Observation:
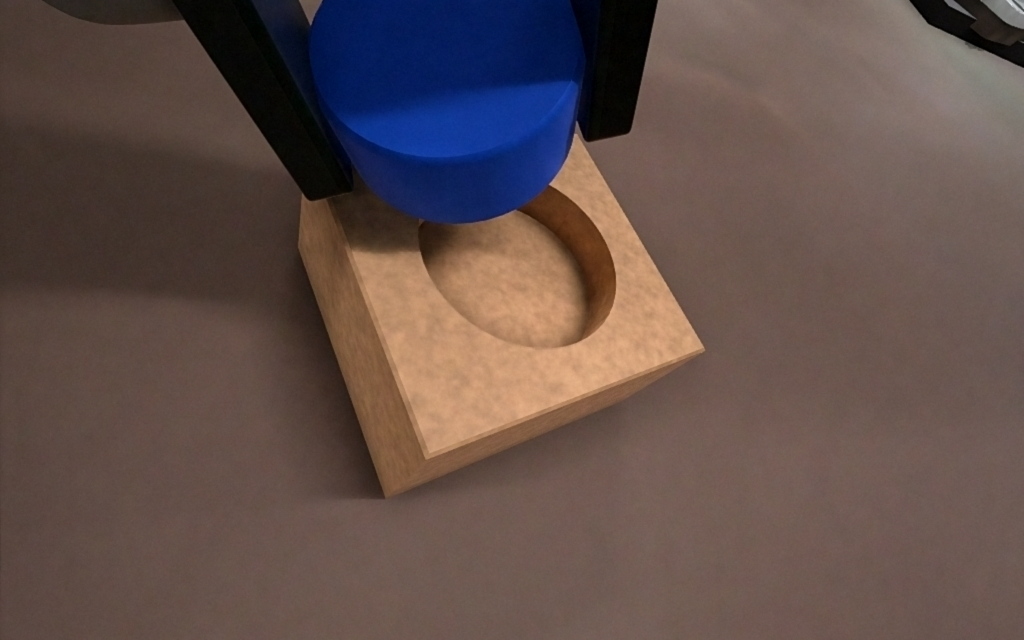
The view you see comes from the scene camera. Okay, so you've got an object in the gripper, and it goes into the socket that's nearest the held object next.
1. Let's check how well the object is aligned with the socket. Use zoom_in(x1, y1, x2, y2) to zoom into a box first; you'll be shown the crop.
zoom_in(140, 0, 700, 560)
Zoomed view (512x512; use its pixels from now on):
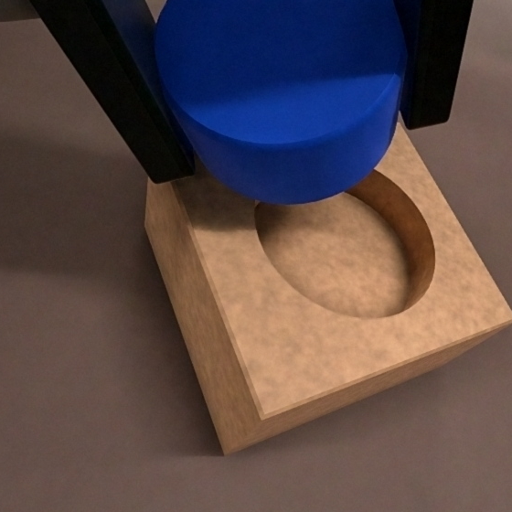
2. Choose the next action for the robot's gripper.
Tilt the object's top 16 deg to the right and 23 deg away from the viewer, pivoting on its lower end. Shift the object 20.2 mm to the right and 8.0 mm toward the viewer. Then guide it straight in.
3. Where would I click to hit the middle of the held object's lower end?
(292, 107)
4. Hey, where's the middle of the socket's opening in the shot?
(350, 229)
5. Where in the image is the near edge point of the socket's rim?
(319, 305)
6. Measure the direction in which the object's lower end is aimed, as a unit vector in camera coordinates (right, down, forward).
[0.02, 0.25, 0.97]
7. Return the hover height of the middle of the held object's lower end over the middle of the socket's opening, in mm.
12.1
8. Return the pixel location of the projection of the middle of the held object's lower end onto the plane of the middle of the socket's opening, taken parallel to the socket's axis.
(275, 154)
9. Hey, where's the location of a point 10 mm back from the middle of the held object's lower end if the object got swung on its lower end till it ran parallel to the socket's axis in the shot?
(310, 60)
